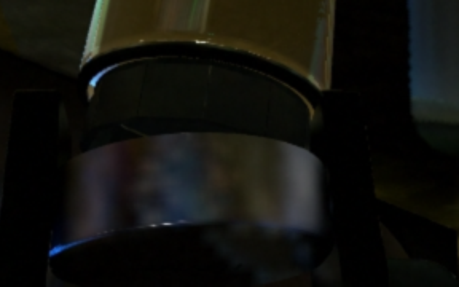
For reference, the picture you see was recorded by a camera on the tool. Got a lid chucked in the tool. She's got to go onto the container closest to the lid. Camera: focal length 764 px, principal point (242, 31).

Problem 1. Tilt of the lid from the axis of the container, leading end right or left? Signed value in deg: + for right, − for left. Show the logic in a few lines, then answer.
Leading end at (189, 184)
10 mm back along its center line: (191, 247)
If it were straight, that would be at (180, 247)
The difference has a component of 11.4 px right
At about 6.57 px/mm, that's 11.4 / 6.57 = 1.7 mm
Its rear end leans asin(1.7 / 10) = 10° that way, so its leading end points left
Final answer: -10
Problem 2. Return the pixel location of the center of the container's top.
(193, 164)
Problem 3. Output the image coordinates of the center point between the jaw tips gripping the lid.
(187, 105)
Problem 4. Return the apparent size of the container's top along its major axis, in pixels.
229 px
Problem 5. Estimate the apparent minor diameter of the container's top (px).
81 px
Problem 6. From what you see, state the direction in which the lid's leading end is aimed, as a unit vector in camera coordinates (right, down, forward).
[-0.06, -0.87, 0.50]
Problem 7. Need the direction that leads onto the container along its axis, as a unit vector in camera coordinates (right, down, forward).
[0.11, -0.86, 0.51]
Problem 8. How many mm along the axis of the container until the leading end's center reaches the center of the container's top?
4.1 mm
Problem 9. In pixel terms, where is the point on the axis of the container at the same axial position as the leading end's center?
(190, 188)
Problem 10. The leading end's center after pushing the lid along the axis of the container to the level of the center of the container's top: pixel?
(193, 160)
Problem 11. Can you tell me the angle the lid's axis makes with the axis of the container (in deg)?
10 deg
